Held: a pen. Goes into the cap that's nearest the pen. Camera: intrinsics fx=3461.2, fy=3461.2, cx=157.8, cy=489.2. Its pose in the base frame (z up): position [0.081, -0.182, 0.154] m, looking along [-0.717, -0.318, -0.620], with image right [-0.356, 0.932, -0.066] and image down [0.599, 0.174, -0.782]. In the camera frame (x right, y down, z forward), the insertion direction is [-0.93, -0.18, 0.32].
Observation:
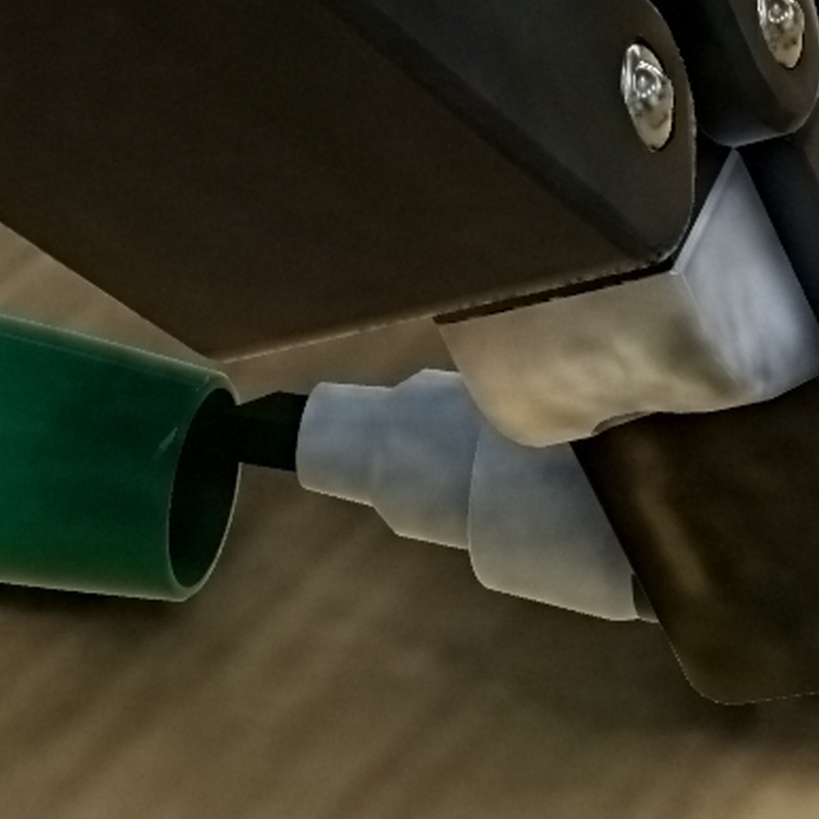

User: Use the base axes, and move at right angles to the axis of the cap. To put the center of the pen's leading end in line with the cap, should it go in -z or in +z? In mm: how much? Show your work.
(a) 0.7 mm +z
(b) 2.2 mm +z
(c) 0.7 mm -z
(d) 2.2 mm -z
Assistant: Move down in the image ≈ 4.3 mm, along [0.64, 0.00, -0.76]
Move away from the camera ≈ -1.6 mm, along [-0.76, 0.00, -0.64]
z: 4.3 × -0.76 + -1.6 × -0.64 = -2.2 mm
Answer: d

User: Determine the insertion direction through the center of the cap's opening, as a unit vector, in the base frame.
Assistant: [0.00, -1.00, 0.00]

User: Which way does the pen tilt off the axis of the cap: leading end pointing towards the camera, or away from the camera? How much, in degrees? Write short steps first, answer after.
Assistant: If it were straight, the pen would be seen about 72° from end-on
It's seen about 71° from end-on
Its tail end leans 72 - 71 = 1° towards the camera, so its leading end points away from the camera
Answer: away, 1°

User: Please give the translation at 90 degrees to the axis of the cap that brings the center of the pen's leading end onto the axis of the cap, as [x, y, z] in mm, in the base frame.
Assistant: [3.9, 0.0, -2.2]

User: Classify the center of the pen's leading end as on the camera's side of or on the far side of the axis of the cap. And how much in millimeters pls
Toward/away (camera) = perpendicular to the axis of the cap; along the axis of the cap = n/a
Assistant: far side, 1.6 mm

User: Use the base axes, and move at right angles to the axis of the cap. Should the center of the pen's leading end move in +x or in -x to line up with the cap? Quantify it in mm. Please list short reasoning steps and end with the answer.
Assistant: Move down in the image ≈ 4.3 mm, along [0.64, 0.00, -0.76]
Move away from the camera ≈ -1.6 mm, along [-0.76, 0.00, -0.64]
x: 4.3 × 0.64 + -1.6 × -0.76 = 4.0 mm
Answer: +x, 4.0 mm

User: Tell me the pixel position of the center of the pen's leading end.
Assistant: (225, 427)

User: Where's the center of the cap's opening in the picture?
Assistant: (204, 487)

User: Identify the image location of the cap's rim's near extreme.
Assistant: (173, 482)

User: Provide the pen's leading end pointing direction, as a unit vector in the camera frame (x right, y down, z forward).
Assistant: [-0.93, -0.16, 0.33]

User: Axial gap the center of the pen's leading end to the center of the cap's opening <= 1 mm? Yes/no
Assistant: yes

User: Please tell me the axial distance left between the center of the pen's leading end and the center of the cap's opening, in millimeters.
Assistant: 0.2 mm

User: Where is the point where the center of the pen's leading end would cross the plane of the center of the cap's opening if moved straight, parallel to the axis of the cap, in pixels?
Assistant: (223, 426)
